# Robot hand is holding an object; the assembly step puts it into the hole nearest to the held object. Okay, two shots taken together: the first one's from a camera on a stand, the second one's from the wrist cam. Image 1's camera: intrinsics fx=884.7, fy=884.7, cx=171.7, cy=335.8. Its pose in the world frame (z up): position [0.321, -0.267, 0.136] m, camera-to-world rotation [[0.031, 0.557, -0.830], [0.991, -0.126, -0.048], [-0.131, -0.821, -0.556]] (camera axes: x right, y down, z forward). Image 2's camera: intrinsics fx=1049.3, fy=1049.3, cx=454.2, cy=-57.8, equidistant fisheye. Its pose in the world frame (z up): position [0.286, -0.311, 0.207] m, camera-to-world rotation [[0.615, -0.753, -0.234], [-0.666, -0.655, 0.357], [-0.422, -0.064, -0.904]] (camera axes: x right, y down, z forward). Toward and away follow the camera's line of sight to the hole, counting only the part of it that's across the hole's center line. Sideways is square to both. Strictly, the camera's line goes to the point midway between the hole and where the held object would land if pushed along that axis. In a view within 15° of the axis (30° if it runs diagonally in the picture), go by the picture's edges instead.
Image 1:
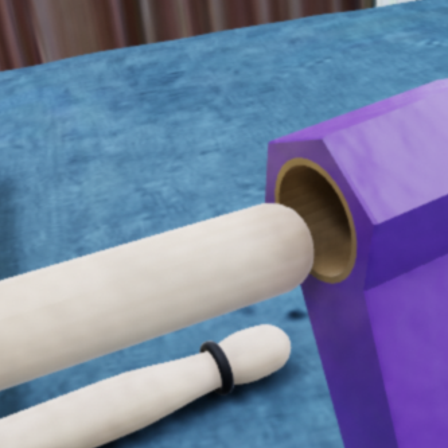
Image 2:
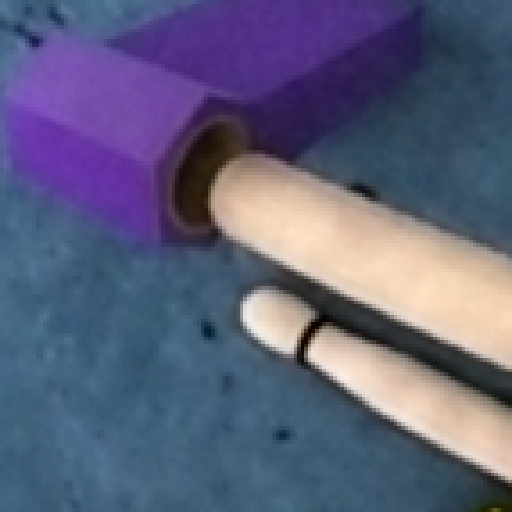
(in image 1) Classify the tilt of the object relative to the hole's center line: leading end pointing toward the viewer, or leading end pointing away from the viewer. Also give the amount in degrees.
Away, 3°

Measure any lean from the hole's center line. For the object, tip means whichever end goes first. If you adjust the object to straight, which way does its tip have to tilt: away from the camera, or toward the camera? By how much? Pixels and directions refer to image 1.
Toward the camera, 3 degrees

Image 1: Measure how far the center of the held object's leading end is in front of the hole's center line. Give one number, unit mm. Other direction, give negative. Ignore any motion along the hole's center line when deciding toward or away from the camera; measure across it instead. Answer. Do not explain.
-3.7

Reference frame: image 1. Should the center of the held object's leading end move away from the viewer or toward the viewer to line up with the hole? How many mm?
Toward, 3.7 mm
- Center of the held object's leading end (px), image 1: (298, 240)
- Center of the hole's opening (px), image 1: (313, 221)
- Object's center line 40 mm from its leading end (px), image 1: (79, 309)
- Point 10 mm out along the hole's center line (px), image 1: (263, 242)
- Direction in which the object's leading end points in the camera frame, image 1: [0.87, -0.30, 0.40]
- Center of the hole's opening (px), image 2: (210, 175)
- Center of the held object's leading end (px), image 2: (228, 186)
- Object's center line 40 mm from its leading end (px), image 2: (422, 276)
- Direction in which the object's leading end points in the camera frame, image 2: [-0.84, -0.21, 0.51]
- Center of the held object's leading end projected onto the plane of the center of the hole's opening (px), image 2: (221, 183)
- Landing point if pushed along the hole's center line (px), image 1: (307, 237)
